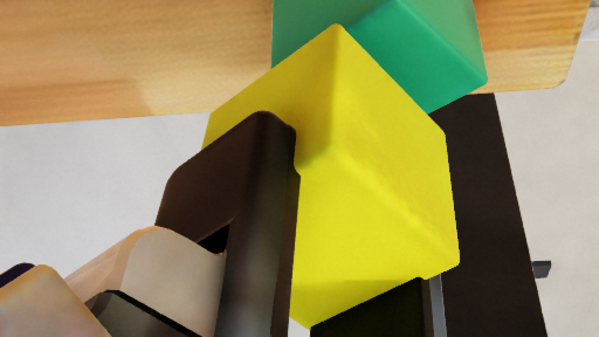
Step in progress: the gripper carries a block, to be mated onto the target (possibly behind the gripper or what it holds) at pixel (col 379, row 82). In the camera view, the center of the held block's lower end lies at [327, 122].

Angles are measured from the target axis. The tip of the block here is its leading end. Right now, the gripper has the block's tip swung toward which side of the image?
Right
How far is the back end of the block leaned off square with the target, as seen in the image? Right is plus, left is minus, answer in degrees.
-3°
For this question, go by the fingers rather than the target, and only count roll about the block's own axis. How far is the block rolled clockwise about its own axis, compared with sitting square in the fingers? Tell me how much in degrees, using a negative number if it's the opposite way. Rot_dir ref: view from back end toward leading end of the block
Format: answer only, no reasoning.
+1
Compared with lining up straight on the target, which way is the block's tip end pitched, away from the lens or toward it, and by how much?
Away from the lens, 13°
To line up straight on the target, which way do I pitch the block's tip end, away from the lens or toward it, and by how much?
Toward the lens, 13°
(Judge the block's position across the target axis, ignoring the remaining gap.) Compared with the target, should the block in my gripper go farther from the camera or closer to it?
It should go farther from the camera.
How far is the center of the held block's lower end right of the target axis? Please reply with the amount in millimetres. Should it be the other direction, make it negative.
-9.7
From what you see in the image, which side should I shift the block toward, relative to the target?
The right
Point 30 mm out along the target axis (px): [391, 225]
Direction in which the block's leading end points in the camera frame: [0.07, -0.69, 0.72]
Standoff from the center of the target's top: 11.1 mm
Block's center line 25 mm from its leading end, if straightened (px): [330, 252]
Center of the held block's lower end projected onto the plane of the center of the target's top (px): [325, 73]
